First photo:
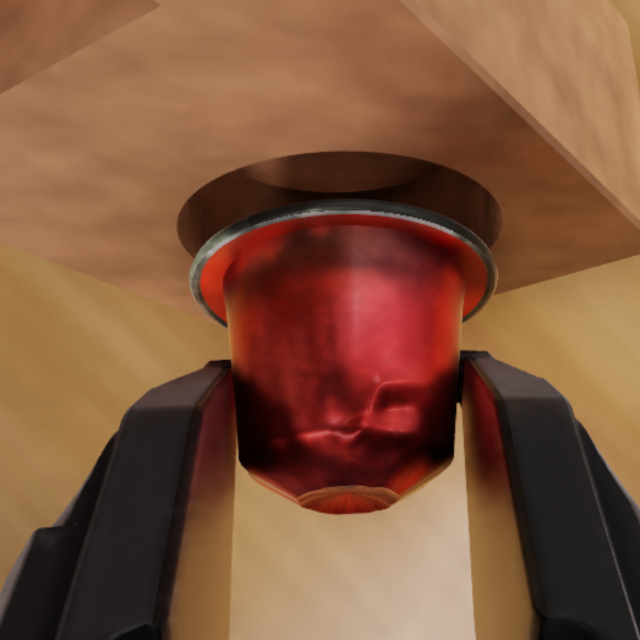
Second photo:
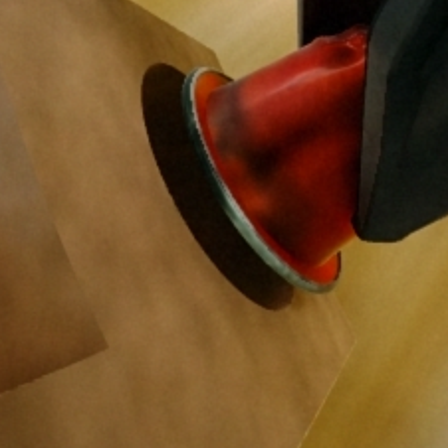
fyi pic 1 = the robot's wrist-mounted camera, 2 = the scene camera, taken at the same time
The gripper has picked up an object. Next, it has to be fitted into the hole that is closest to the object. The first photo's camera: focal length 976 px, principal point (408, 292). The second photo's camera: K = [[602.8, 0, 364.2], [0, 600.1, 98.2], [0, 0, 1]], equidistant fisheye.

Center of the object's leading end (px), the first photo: (345, 279)
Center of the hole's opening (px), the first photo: (341, 234)
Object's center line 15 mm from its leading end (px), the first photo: (347, 393)
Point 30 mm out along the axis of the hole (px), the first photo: (348, 481)
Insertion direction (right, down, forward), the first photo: [-0.05, -0.92, 0.38]
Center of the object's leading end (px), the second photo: (262, 180)
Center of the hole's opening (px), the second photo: (224, 183)
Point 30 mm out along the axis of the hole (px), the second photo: (414, 82)
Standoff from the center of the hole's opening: 5 mm
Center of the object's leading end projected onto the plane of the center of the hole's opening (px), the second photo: (236, 194)
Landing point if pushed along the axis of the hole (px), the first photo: (344, 245)

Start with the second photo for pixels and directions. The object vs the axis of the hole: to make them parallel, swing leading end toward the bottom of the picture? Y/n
No

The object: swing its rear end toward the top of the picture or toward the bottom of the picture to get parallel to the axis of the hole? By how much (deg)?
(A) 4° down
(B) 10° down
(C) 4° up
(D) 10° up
A

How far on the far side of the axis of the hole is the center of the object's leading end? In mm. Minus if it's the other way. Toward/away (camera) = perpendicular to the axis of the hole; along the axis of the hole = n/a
3

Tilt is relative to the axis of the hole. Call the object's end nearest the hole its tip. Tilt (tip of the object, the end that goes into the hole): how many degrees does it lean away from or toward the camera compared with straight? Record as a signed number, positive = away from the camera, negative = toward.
4°

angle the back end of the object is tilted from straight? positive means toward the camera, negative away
+4°
